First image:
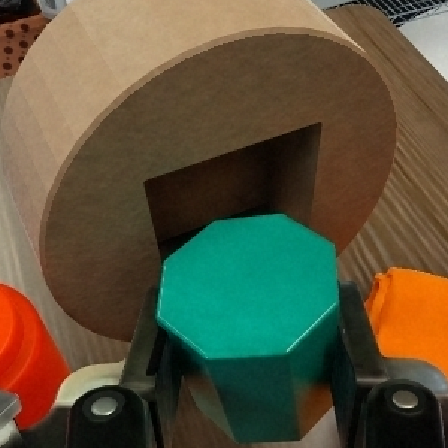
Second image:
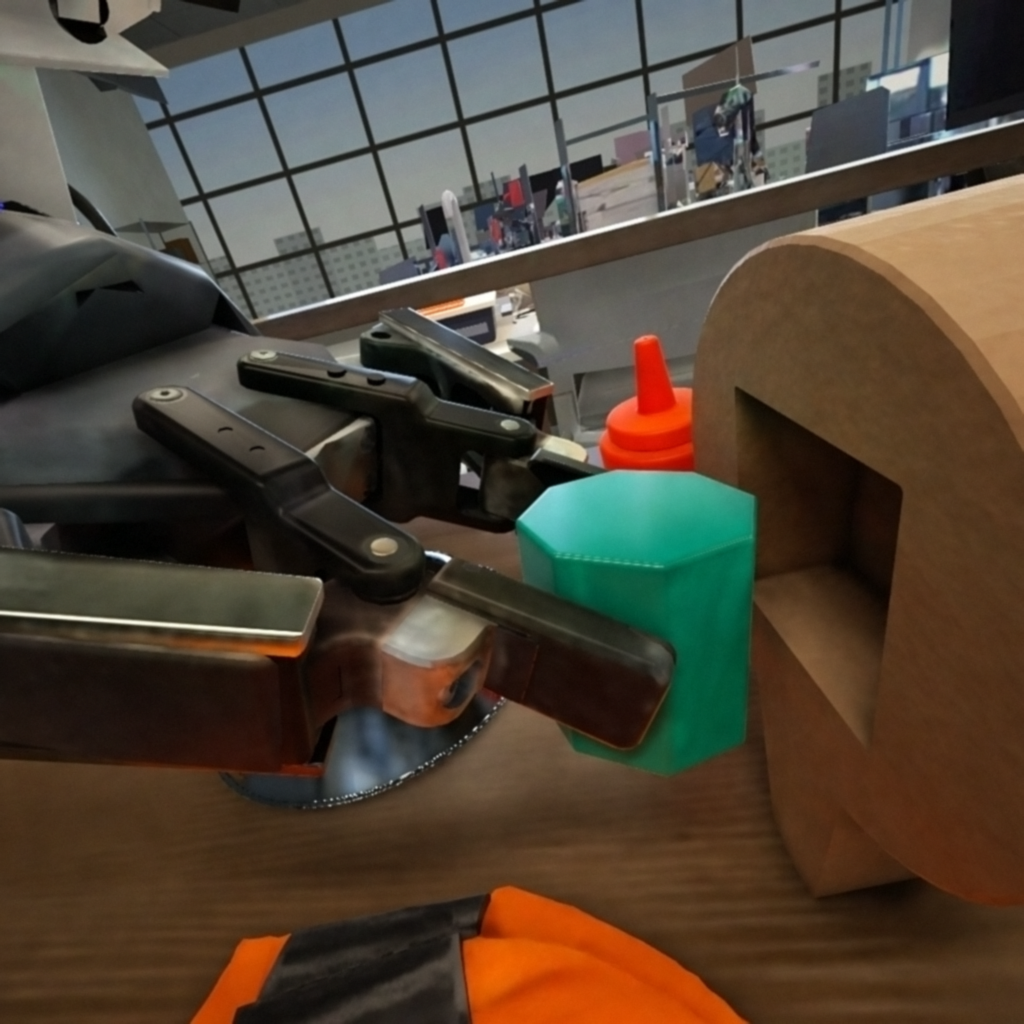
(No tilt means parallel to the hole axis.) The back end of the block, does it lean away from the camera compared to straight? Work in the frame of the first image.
No
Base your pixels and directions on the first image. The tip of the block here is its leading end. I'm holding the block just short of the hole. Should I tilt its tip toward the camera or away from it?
Toward the camera.
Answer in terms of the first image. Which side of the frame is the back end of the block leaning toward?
Left
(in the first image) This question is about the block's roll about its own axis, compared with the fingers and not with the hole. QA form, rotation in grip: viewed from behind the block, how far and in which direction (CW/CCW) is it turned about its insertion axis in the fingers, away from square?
6.7° CCW
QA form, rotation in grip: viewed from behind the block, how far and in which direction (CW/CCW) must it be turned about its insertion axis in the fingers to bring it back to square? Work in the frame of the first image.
6.7° CW
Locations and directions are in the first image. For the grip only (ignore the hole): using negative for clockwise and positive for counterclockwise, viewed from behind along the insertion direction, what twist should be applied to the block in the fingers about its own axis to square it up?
-6.7°
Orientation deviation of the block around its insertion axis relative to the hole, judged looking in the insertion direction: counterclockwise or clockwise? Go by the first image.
counterclockwise
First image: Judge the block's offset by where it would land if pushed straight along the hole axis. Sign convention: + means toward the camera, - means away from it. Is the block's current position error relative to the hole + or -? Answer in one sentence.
The error is -.
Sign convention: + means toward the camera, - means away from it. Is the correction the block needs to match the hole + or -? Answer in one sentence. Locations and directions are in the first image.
The correction is +.
